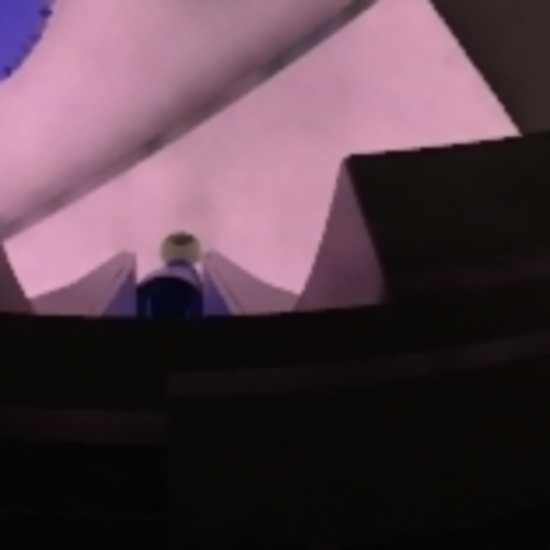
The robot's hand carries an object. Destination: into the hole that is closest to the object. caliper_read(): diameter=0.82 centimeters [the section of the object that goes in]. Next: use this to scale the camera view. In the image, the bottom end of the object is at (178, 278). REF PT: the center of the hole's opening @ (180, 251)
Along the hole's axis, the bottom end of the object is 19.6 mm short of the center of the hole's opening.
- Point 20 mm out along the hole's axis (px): (181, 290)
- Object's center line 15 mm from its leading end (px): (172, 294)

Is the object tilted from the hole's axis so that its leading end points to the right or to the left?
Right

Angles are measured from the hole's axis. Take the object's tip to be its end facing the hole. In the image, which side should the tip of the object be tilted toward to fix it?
Left

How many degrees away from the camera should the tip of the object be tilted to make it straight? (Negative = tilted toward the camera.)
-15°

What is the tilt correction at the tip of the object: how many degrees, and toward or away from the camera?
15° toward the camera
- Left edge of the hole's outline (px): (160, 251)

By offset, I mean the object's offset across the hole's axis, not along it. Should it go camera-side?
No.
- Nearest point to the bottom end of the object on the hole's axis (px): (181, 289)
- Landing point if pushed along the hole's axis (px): (178, 240)
